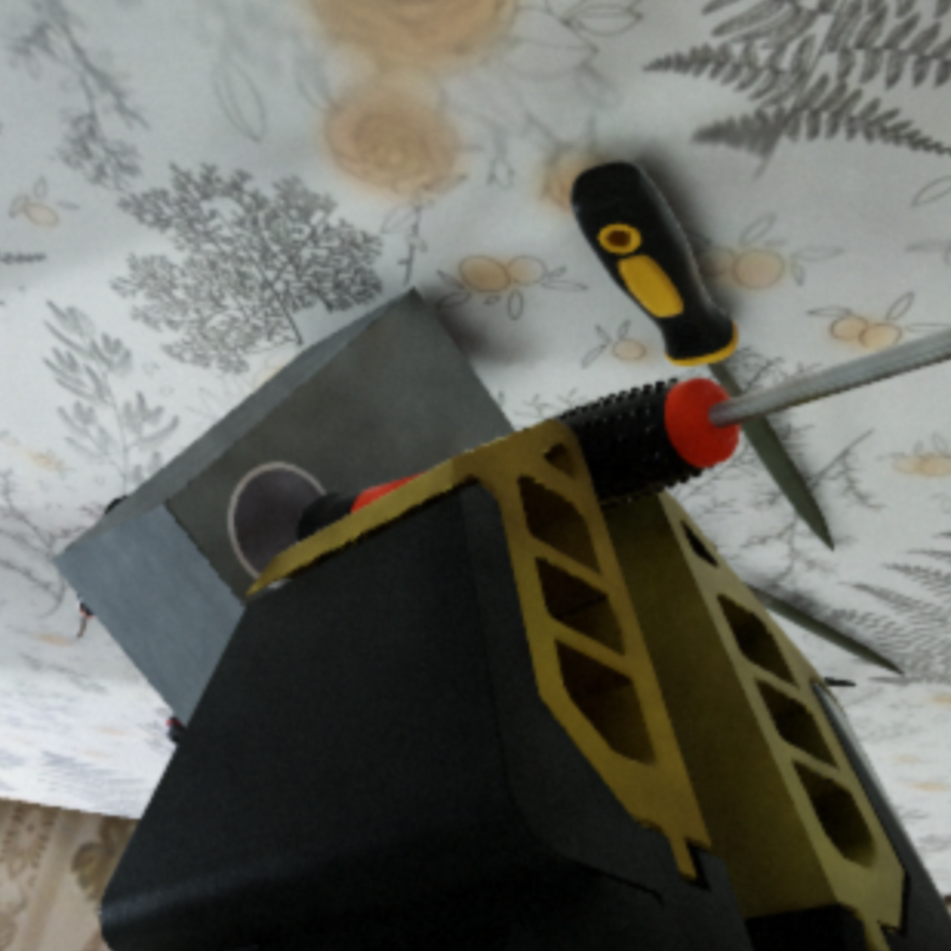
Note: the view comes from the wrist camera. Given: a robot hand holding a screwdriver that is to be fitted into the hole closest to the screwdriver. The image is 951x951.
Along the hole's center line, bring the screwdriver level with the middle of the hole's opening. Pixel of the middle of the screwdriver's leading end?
(300, 550)
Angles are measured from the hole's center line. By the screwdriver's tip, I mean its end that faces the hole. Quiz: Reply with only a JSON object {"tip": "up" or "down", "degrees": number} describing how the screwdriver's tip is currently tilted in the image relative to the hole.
{"tip": "up", "degrees": 1.8}
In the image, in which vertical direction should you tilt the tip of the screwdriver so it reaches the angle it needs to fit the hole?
Down
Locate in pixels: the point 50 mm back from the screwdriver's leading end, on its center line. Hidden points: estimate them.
(495, 486)
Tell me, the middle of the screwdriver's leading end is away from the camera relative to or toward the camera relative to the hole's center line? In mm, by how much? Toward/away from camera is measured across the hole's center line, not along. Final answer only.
away, 1.3 mm
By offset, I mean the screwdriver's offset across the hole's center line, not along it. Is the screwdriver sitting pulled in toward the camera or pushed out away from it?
Pushed out away from the camera, 1.3 mm.
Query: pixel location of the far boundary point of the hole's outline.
(328, 508)
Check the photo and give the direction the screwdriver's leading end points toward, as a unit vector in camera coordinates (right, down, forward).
[-0.62, 0.32, 0.71]
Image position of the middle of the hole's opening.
(284, 525)
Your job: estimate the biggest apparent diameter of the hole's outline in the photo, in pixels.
117 px
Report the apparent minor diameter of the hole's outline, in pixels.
96 px
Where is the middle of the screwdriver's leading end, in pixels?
(331, 538)
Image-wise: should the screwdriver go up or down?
Up
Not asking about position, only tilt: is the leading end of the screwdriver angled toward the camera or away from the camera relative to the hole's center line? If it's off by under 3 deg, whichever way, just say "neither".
away
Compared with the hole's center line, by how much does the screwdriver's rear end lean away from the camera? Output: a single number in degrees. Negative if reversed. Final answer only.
-9.3
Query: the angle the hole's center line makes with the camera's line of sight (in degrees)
36.9 deg
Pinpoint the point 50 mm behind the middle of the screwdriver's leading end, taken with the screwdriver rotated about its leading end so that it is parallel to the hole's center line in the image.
(527, 461)
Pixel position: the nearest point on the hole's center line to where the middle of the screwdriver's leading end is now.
(315, 512)
